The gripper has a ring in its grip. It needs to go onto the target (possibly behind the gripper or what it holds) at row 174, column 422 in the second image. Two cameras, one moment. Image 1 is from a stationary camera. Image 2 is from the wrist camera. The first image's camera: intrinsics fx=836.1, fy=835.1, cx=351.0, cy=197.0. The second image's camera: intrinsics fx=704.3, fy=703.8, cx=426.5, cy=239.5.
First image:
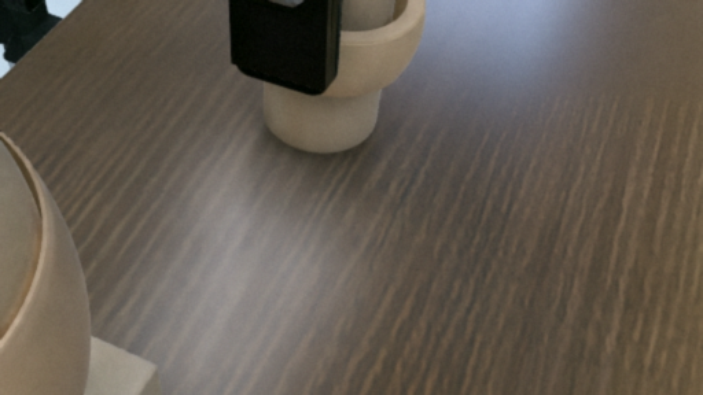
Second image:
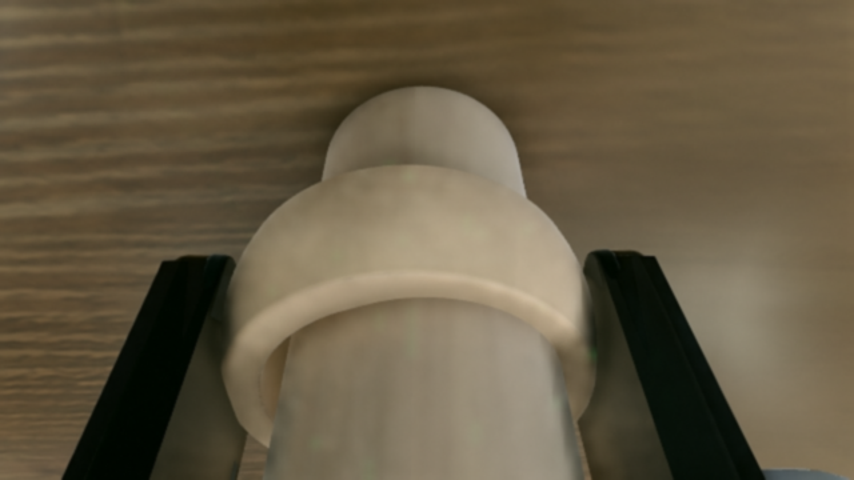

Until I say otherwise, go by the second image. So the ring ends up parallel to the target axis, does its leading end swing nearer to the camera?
no

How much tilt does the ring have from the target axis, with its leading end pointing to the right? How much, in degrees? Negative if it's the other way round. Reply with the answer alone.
-1

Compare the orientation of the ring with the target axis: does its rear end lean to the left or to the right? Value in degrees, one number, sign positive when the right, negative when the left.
1

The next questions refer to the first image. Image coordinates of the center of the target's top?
(320, 111)

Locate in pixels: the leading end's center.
(325, 37)

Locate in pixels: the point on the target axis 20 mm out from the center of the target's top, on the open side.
(325, 50)

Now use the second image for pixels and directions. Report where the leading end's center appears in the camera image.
(409, 288)

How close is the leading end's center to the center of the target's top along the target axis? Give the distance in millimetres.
25.4 mm

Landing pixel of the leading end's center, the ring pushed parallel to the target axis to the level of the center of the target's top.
(411, 176)

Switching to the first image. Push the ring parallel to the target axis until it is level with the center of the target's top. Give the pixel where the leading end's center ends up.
(318, 116)
